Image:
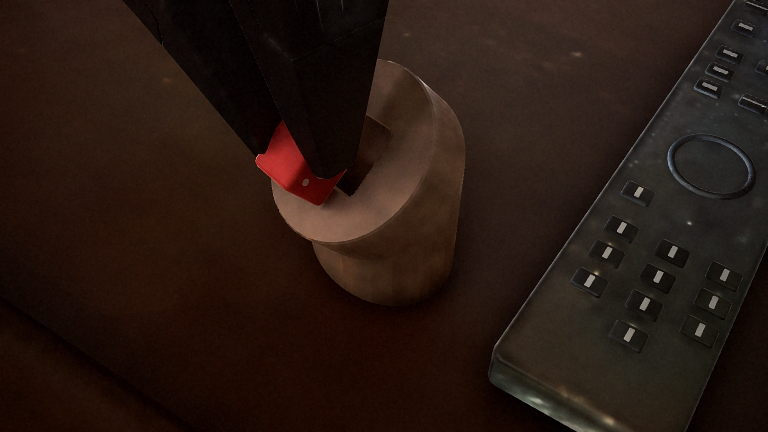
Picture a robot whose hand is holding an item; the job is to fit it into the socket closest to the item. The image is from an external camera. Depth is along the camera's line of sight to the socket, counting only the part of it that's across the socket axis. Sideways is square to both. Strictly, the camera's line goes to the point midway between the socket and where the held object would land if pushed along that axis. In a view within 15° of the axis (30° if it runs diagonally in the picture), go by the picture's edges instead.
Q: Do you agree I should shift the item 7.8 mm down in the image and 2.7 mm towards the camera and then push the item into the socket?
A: No. That move goes the wrong way. Shift the item 7.8 mm up in the image and 2.7 mm towards the camera. Then guide it straight in.
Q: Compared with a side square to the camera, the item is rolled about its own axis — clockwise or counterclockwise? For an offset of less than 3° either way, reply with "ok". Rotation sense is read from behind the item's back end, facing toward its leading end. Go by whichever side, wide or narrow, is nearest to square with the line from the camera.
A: Clockwise
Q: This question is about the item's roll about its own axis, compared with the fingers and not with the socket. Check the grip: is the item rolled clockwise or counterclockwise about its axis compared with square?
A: Clockwise
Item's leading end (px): (321, 171)
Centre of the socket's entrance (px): (347, 148)
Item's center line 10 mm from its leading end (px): (295, 156)
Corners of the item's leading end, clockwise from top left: (321, 133), (356, 160), (321, 209), (288, 181)
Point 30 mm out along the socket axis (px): (266, 96)
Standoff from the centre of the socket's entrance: 0.7 mm
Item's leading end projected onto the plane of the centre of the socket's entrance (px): (323, 172)
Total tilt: 0°
